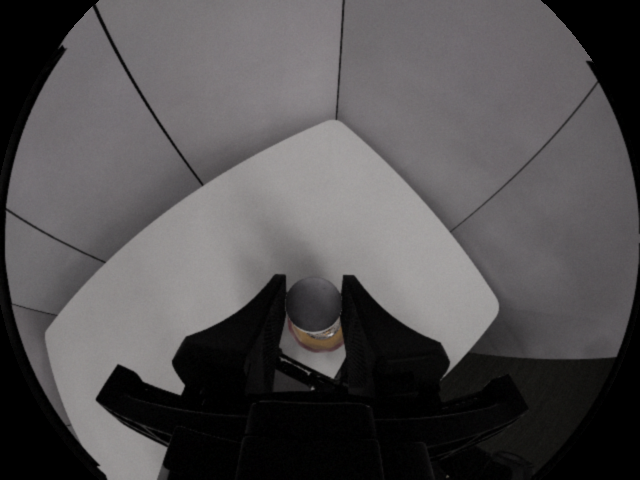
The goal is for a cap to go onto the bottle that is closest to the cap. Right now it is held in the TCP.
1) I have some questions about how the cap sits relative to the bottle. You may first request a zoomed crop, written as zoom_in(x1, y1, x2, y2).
zoom_in(260, 270, 360, 370)
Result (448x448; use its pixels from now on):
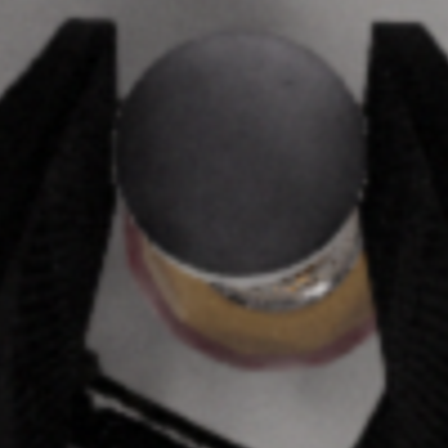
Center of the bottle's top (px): (276, 218)
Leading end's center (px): (242, 168)
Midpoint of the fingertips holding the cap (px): (243, 84)
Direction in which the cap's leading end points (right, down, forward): [0.00, 0.48, 0.88]
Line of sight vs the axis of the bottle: 1°
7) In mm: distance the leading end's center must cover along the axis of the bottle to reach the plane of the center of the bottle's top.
Hard to tell from nearly end-on: probably 22 to 38 mm. A side view would help.
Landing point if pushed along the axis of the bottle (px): (247, 179)
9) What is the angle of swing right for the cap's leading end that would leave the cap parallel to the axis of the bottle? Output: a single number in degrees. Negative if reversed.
0
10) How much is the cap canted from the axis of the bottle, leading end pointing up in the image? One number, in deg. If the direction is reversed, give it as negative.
-8
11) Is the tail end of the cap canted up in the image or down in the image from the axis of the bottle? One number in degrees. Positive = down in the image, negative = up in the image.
-8
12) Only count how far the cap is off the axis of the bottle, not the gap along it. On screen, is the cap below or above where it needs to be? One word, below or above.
above
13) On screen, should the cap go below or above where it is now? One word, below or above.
below
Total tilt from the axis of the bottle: 8°
